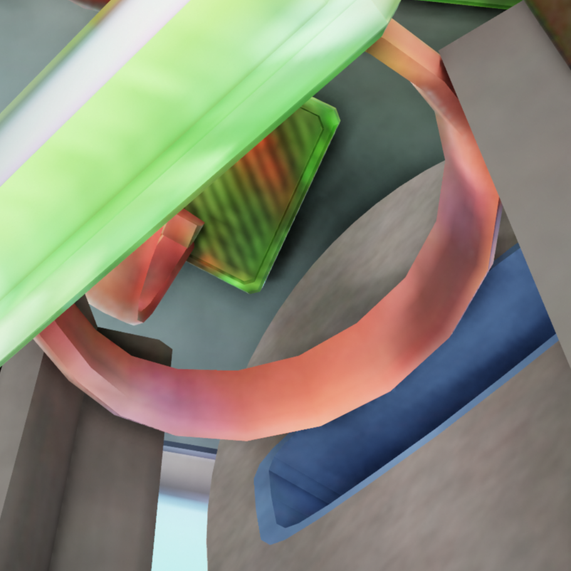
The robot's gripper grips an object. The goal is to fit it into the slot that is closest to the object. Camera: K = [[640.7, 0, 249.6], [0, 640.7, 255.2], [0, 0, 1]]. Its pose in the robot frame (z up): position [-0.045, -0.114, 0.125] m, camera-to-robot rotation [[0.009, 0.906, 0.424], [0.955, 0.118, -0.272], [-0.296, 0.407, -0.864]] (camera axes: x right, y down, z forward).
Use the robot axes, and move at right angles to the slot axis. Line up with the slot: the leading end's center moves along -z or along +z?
-z

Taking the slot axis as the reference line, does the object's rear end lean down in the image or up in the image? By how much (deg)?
Up, 6 degrees

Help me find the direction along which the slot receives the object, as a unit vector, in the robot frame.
[0.67, 0.66, -0.34]

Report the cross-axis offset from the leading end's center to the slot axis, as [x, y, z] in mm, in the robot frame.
[-0.1, -0.3, -0.7]

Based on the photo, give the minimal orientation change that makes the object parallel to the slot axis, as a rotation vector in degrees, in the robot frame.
[2, 1, 7]

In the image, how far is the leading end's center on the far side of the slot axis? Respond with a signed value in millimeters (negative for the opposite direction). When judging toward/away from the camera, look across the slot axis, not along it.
-0.7

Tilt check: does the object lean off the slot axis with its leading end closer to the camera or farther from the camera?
Farther
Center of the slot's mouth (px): (415, 382)
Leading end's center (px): (381, 361)
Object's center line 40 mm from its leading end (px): (137, 130)
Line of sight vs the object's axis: 48 degrees
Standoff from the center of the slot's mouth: 6.7 mm
